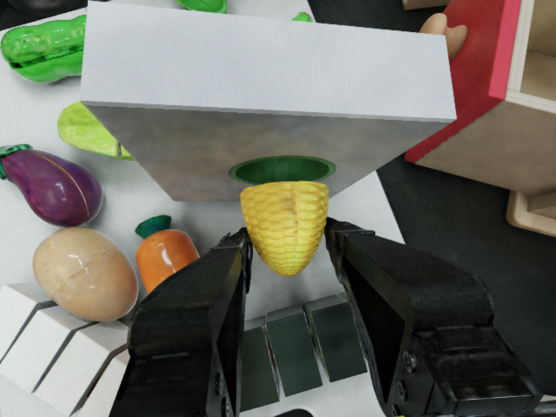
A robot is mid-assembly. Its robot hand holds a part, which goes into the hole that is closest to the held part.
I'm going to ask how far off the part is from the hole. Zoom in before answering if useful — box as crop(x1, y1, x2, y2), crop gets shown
crop(190, 160, 370, 340)
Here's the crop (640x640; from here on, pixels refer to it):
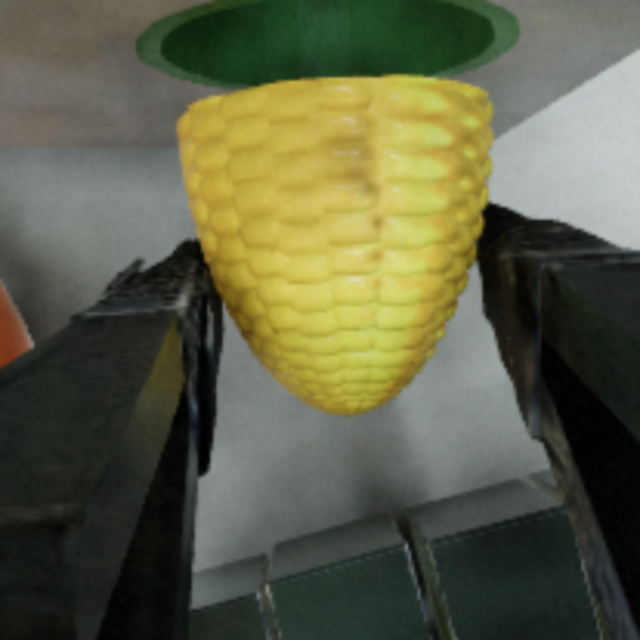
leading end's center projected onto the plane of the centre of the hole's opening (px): [332, 59]
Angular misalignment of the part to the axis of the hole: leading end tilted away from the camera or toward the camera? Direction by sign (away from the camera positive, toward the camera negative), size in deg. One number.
0
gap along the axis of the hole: 7.3 mm
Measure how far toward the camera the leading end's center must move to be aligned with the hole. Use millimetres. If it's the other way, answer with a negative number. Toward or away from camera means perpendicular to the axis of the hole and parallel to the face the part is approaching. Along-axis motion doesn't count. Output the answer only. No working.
5.4
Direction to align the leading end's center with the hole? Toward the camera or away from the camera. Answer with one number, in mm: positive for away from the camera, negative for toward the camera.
-5.4
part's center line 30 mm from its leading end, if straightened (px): [342, 347]
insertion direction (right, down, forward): [-0.03, -0.99, 0.17]
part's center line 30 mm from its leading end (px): [346, 347]
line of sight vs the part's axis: 77°
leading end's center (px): [334, 113]
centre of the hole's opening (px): [327, 47]
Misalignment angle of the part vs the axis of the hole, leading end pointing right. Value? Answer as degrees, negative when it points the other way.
-1
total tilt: 1°
